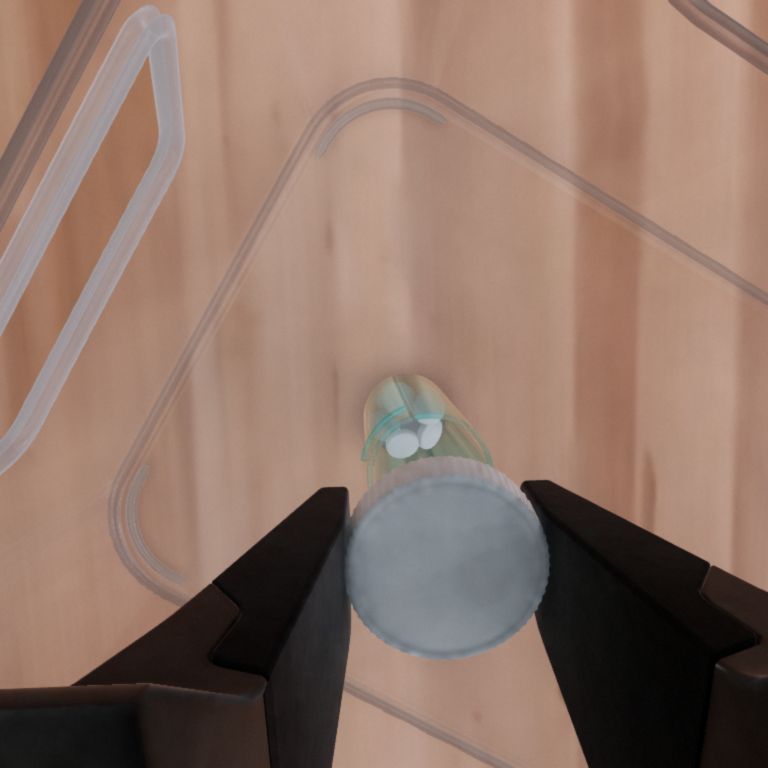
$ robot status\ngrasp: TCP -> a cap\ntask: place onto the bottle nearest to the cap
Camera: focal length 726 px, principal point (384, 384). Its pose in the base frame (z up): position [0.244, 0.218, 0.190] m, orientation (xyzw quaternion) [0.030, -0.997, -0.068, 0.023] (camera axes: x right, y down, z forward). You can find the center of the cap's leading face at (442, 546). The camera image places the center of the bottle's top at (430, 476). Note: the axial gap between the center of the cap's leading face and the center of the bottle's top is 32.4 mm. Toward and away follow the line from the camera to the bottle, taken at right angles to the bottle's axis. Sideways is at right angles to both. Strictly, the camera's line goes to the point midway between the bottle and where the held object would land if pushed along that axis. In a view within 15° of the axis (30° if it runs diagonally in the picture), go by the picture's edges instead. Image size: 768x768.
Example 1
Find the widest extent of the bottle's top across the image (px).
129 px

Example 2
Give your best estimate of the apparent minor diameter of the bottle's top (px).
123 px

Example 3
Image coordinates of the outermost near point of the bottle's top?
(409, 416)

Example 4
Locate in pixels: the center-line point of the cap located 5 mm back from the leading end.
(446, 565)

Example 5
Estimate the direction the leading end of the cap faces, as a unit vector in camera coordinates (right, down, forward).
[-0.02, -0.26, 0.97]

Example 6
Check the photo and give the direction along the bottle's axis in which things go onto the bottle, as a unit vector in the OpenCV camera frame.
[-0.04, -0.14, 0.99]

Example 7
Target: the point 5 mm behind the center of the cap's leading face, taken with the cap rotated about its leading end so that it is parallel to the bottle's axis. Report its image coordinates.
(446, 560)

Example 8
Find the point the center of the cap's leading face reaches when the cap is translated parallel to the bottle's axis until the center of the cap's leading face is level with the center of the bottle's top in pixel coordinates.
(420, 481)

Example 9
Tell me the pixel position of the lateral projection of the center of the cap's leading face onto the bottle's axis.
(456, 539)

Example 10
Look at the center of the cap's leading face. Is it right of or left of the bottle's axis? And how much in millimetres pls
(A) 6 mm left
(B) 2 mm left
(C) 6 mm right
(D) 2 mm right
B

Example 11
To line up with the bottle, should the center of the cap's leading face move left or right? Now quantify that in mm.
Right, 2 mm

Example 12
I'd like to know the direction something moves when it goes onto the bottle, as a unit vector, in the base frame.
[0.00, 0.00, -1.00]

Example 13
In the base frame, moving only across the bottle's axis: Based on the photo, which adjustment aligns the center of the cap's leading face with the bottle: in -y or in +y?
-y

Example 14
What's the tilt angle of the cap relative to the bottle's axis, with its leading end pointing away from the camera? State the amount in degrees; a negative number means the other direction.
-6.3

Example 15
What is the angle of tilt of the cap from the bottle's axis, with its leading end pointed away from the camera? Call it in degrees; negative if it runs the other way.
-6.3

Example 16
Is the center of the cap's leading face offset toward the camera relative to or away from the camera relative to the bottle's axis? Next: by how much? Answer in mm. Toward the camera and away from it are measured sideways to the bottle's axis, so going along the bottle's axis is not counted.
0 mm

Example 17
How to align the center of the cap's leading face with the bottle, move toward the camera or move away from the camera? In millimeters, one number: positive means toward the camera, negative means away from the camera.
0

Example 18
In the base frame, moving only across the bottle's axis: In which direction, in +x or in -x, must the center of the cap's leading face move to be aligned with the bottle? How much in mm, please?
-x, 2 mm

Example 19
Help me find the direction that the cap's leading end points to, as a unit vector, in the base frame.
[-0.01, -0.12, -0.99]

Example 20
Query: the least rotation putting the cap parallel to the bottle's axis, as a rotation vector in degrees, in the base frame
[7, -1, 0]

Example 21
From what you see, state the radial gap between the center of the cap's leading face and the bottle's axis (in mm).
2 mm
